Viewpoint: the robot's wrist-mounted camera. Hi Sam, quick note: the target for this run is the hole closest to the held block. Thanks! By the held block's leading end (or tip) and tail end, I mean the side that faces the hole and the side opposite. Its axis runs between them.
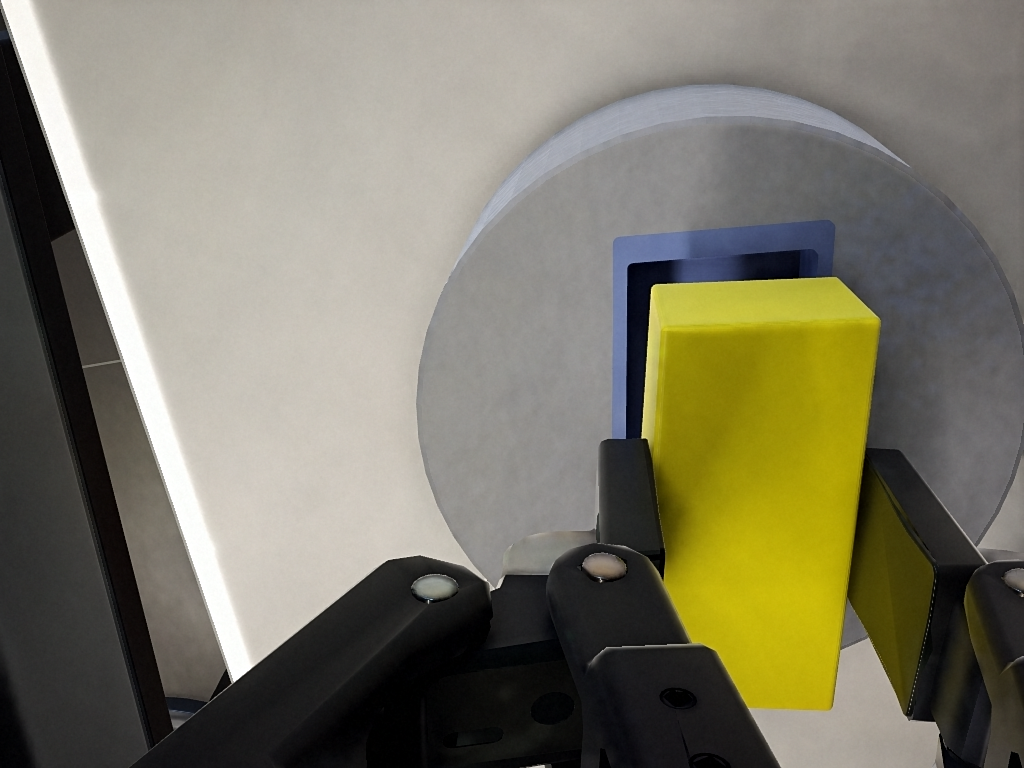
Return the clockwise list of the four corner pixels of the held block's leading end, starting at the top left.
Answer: (651,272), (839,278), (799,620), (629,612)

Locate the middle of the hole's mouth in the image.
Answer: (715,424)

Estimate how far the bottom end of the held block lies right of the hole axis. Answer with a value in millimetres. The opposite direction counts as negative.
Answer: 1.1

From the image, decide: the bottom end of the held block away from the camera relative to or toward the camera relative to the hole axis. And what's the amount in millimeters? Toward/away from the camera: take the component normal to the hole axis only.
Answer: toward, 0.1 mm

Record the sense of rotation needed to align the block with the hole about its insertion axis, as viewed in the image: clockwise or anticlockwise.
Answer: anticlockwise

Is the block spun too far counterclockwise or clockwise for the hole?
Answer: Clockwise

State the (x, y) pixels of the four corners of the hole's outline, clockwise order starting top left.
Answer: (627,253), (819,251), (795,580), (624,577)

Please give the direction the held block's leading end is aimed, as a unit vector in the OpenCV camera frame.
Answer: [0.05, -0.31, 0.95]

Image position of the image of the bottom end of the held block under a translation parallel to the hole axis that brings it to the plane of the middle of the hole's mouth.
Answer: (721,422)

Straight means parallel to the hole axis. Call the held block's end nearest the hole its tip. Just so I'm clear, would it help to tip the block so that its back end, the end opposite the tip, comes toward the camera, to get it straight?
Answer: No

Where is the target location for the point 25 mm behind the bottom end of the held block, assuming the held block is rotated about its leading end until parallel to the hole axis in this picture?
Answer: (745,527)

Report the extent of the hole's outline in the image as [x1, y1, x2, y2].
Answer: [624, 251, 819, 580]
